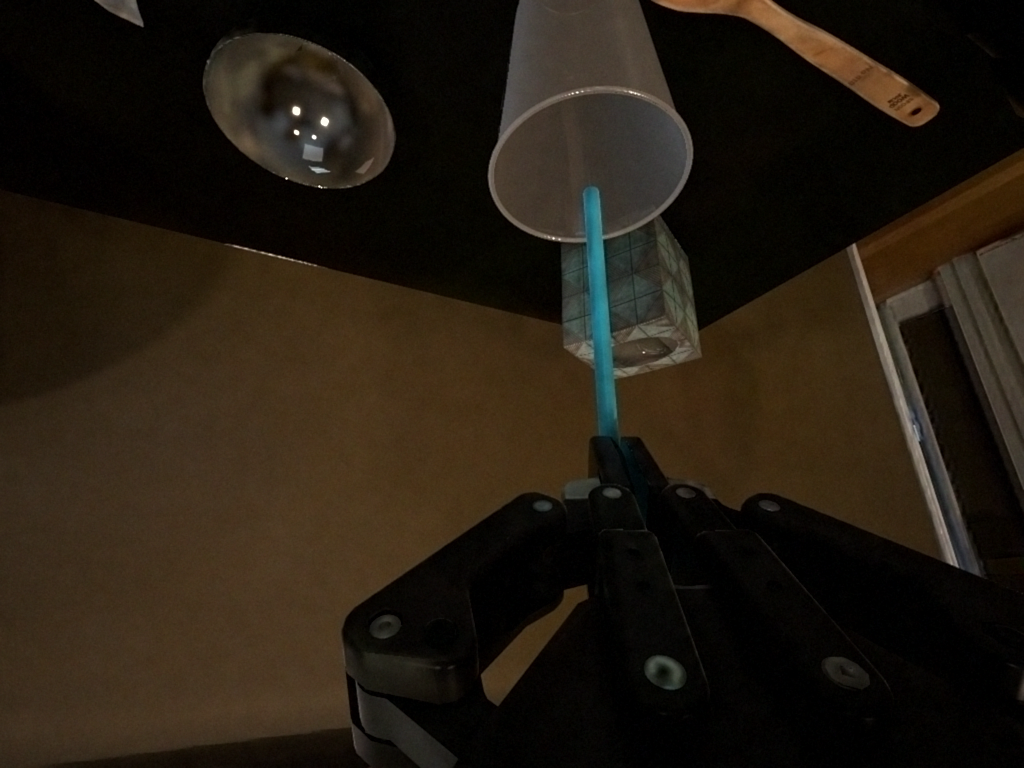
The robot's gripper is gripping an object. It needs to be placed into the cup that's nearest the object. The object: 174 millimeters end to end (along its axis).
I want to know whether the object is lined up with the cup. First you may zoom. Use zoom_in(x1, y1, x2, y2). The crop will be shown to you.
zoom_in(350, 0, 810, 460)
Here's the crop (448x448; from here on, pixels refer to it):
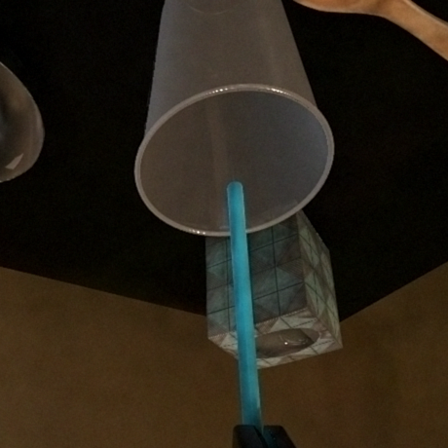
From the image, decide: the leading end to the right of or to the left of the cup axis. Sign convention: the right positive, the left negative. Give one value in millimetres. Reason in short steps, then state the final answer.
Leading end at [234, 186], cup at [231, 175]
Gap along the axis ≈ 21.4 mm
Pushed straight in, it lands at [231, 150]
Its miss has a component of 2.0 px to the right
Scale that way ≈ 2.09 px/mm
Offset = 2.0 / 2.09 = 1.0 mm
Answer: 1.0
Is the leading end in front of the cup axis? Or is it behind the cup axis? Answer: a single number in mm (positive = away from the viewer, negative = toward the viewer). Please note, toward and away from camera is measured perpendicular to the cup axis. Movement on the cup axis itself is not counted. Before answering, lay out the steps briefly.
Leading end at [234, 186], cup at [231, 175]
Gap along the axis ≈ 21.4 mm
Pushed straight in, it lands at [231, 150]
Its miss has a component of 24.8 px toward the viewer
Scale that way ≈ 1.56 px/mm
Offset = 24.8 / 1.56 = 15.9 mm
Answer: -15.9
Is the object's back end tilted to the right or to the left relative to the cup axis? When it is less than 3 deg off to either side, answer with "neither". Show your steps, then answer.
Leading end at [234, 186]
50 mm back along its center line: [241, 279]
If it were straight, that would be at [242, 279]
The difference has a component of 0.6 px to the left
At about 2.43 px/mm, that's 0.6 / 2.43 = 0.2 mm
Its back end leans asin(0.2 / 50) = 0° that way
Answer: neither
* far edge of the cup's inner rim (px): [236, 233]
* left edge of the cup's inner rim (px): [141, 189]
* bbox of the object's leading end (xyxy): [227, 180, 242, 191]
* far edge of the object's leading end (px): [235, 191]
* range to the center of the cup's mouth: 26.6 cm
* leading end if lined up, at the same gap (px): [234, 209]
